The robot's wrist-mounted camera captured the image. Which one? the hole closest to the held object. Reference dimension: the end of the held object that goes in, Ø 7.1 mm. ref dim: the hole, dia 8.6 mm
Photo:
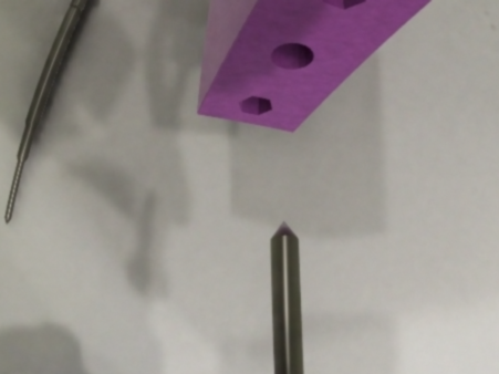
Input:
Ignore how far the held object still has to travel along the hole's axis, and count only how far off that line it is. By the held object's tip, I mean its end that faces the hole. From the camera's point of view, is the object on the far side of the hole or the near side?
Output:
The near side
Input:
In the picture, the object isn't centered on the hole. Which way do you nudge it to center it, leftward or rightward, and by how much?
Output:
Rightward, 1.8 mm
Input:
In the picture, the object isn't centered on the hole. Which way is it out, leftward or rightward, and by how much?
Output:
Leftward, 1.8 mm
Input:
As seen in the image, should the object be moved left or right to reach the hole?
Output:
Right
